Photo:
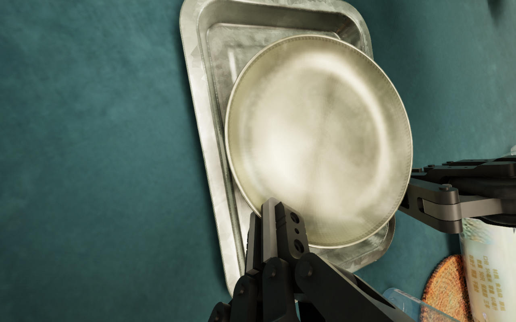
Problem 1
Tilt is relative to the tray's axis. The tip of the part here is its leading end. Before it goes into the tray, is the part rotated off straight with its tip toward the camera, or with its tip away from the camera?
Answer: It's rotated with its tip away from the camera.
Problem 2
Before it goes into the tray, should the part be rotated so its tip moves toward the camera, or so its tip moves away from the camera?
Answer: It should be rotated so its tip moves toward the camera.
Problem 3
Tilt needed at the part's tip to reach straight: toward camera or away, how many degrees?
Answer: Toward, 6°
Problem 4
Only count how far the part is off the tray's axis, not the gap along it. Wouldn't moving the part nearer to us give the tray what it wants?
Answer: No
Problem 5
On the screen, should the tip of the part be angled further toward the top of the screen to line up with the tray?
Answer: Yes
